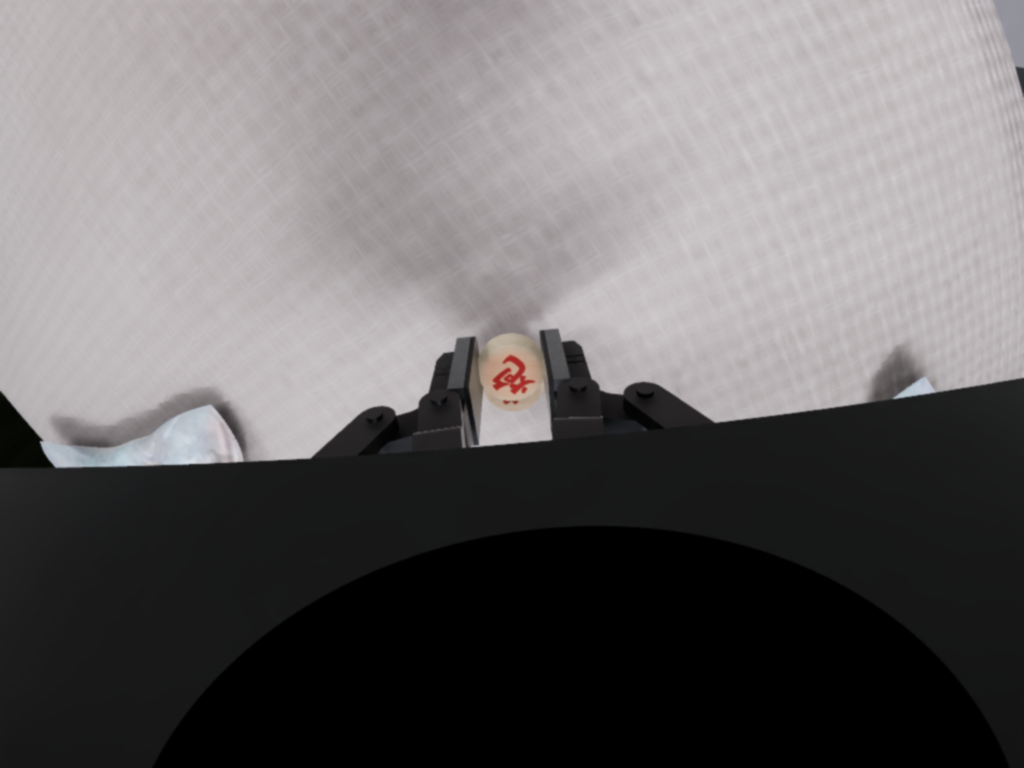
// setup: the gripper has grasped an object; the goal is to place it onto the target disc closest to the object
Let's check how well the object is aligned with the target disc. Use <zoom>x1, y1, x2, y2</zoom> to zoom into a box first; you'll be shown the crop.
<zoom>410, 260, 630, 480</zoom>
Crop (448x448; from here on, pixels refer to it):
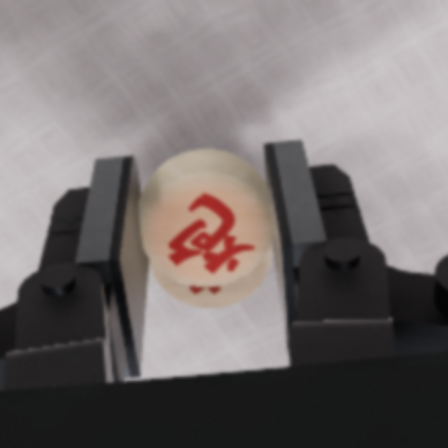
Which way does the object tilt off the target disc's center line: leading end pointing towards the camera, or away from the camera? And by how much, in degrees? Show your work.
Leading end at [205, 203]
10 mm back along its center line: [206, 231]
If it were straight, that would be at [203, 231]
The difference has a component of 0.0 px towards the camera
At about 4.95 px/mm, that's 0.0 / 4.95 = 0.0 mm
Its rear end leans asin(0.0 / 10) = 0° that way
=> 0°
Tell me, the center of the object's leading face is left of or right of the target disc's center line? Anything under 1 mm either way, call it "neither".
left
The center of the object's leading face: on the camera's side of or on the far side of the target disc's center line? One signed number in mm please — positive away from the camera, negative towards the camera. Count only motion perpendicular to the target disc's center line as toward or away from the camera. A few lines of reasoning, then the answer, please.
Leading end at [205, 203], target disc at [208, 261]
Gap along the axis ≈ 3.2 mm
Pushed straight on, it lands at [206, 195]
Its miss has a component of 65.7 px towards the camera
Scale that way ≈ 4.58 px/mm
Offset = 65.7 / 4.58 = 14.3 mm
=> -14.3
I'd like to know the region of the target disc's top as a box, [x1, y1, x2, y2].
[149, 209, 268, 310]
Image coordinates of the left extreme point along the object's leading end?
[141, 199]
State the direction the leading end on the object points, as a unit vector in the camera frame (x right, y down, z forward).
[-0.02, -0.53, 0.85]
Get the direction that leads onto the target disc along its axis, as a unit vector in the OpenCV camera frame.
[0.05, -0.52, 0.85]
